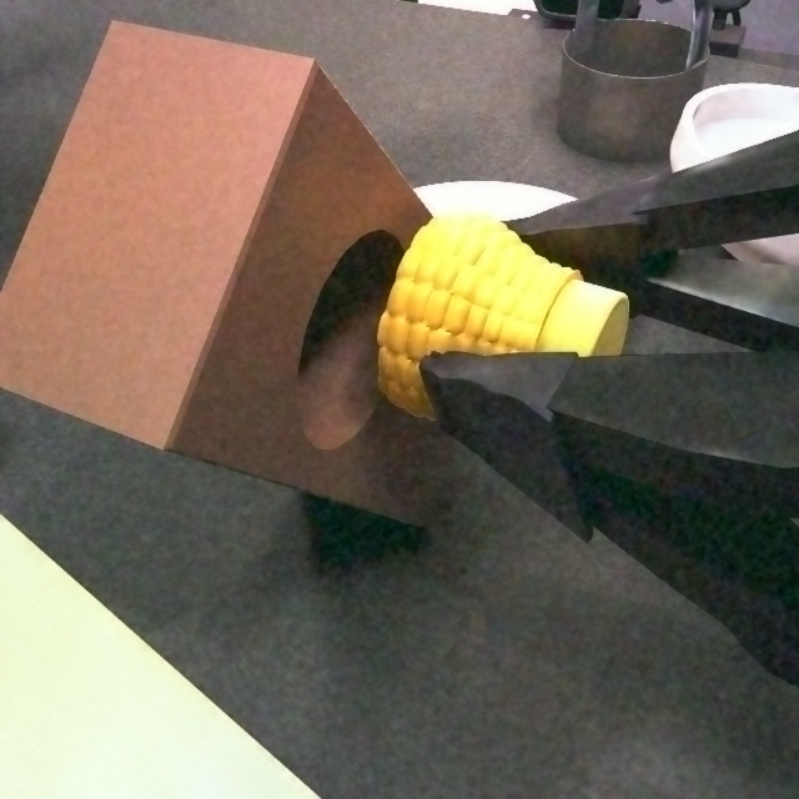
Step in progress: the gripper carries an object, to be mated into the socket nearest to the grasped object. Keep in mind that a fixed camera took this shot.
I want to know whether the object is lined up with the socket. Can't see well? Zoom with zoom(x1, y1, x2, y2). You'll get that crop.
zoom(150, 180, 590, 620)
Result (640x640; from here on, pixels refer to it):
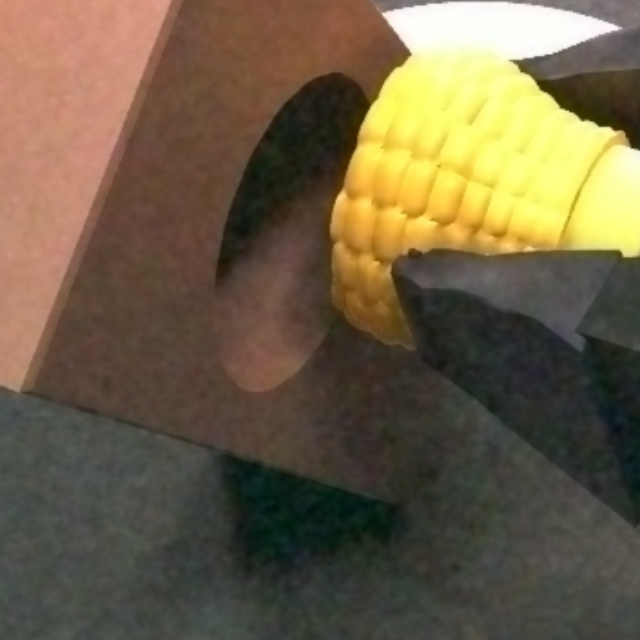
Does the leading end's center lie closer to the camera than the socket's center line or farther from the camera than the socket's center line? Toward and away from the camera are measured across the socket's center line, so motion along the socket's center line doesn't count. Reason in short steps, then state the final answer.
Leading end at [397, 186], socket at [302, 235]
Gap along the axis ≈ 5.2 mm
Pushed straight in, it lands at [362, 176]
Its miss has a component of 40.6 px farther from the camera
Scale that way ≈ 3.15 px/mm
Offset = 40.6 / 3.15 = 12.9 mm
So: farther
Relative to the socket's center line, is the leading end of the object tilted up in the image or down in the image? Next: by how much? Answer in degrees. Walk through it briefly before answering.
Leading end at [397, 186]
20 mm back along its center line: [538, 230]
If it were straight, that would be at [539, 226]
The difference has a component of 3.6 px down in the image
At about 7.96 px/mm, that's 3.6 / 7.96 = 0.5 mm
Its rear end leans asin(0.5 / 20) = 1° that way, so its leading end points up in the image
So: up, 1°
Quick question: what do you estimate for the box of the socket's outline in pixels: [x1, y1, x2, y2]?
[213, 74, 377, 391]
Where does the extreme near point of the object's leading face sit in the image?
[341, 165]
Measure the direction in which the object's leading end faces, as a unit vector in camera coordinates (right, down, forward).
[-0.88, -0.31, 0.36]
